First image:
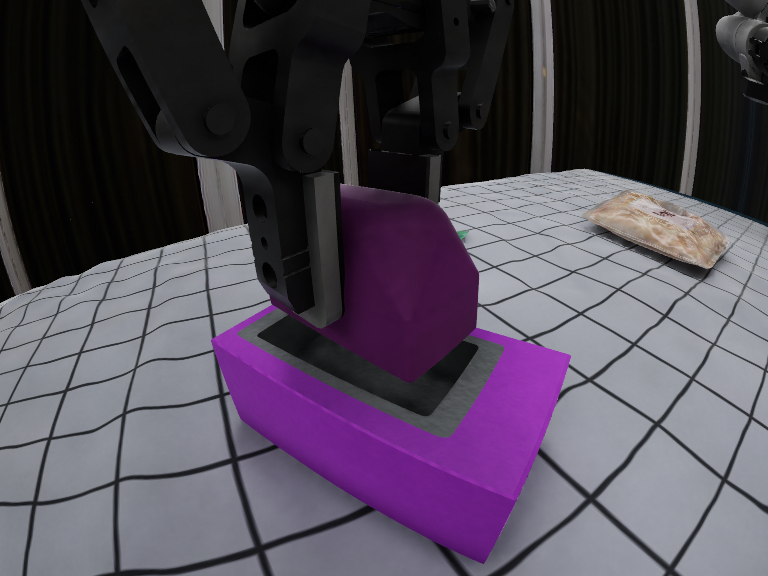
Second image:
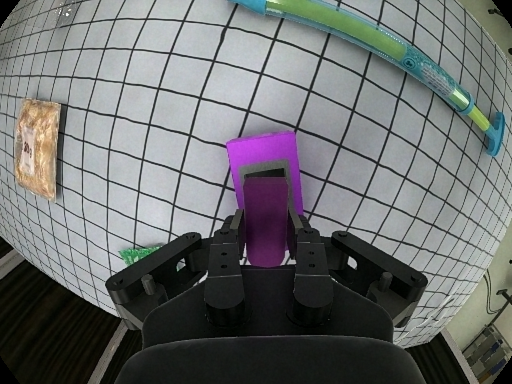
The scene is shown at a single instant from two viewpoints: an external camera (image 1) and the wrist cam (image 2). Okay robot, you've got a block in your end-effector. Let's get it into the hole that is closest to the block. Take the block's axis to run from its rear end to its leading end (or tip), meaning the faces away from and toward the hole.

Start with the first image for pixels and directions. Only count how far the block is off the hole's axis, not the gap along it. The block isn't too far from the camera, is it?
Yes, it is.
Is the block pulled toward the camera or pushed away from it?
pushed
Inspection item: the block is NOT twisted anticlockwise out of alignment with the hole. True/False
True
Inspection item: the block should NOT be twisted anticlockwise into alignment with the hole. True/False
False
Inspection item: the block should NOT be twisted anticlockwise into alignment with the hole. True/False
False
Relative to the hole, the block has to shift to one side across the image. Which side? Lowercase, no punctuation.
left
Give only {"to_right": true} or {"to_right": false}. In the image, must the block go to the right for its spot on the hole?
{"to_right": false}
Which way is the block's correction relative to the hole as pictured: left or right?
Left
